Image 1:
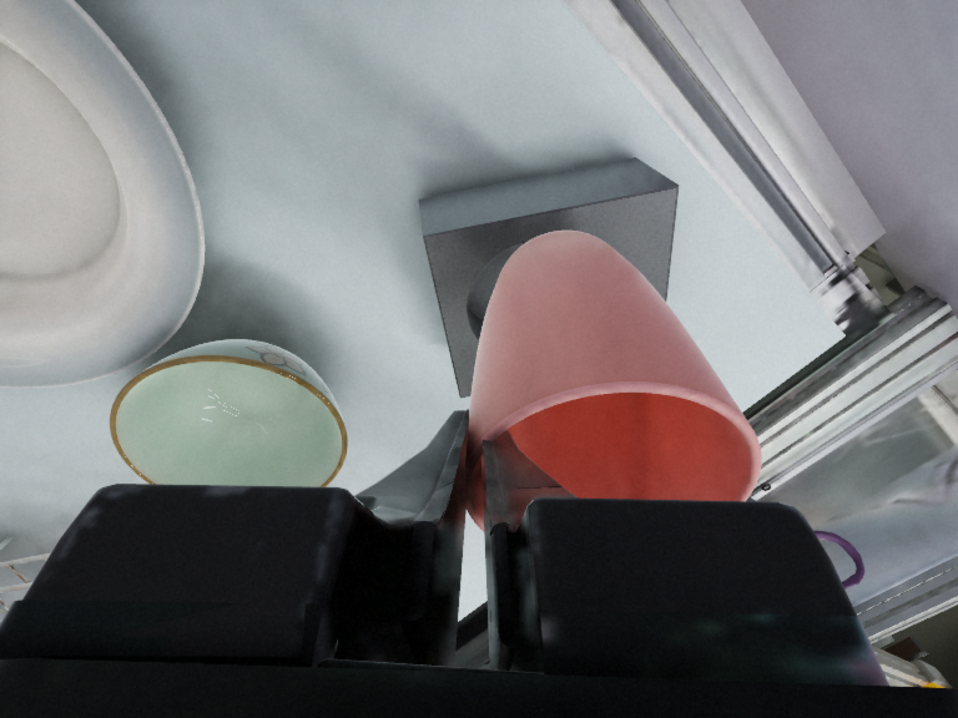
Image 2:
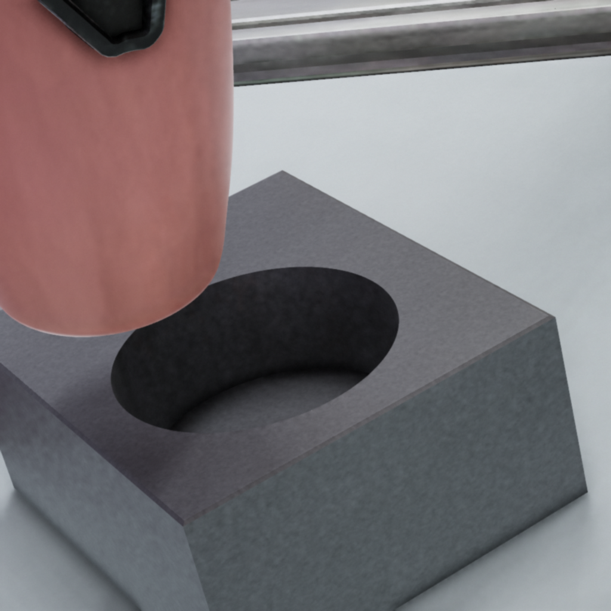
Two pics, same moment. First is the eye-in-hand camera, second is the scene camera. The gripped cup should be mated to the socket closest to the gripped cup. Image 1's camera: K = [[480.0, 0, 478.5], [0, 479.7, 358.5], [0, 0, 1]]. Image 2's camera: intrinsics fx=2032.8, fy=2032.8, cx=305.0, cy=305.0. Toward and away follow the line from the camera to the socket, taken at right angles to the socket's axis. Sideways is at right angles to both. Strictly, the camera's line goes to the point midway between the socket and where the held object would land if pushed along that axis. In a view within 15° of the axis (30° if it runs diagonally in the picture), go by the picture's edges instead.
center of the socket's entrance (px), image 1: (534, 304)
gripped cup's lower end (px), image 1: (559, 286)
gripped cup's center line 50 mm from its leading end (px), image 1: (576, 359)
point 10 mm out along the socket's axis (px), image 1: (538, 314)
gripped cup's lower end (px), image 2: (107, 268)
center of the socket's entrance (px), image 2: (254, 345)
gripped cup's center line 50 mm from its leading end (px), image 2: (69, 84)
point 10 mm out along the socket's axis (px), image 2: (244, 310)
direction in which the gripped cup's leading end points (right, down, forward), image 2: [0.10, 0.79, 0.61]
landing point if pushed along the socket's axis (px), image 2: (144, 388)
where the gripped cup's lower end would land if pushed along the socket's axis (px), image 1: (540, 253)
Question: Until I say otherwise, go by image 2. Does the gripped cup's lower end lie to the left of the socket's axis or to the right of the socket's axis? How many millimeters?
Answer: left, 28.2 mm
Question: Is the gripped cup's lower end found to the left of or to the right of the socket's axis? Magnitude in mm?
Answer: left, 28.2 mm
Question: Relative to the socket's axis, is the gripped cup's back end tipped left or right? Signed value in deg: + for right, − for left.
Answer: 5
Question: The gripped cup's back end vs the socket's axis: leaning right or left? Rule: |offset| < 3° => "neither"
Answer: right
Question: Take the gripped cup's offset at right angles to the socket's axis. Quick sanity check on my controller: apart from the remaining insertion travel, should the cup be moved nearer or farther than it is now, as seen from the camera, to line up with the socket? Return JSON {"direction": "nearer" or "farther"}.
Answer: {"direction": "farther"}
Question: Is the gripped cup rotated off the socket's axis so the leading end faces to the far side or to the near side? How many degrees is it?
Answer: far side, 8°
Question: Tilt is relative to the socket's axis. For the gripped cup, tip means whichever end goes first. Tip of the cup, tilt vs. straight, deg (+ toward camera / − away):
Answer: -8°
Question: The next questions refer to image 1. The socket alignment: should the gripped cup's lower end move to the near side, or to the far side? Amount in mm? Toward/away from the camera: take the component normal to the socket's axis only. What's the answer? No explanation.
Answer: far side, 24.6 mm
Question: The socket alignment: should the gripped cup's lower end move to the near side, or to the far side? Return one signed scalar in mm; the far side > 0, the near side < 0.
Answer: 24.6
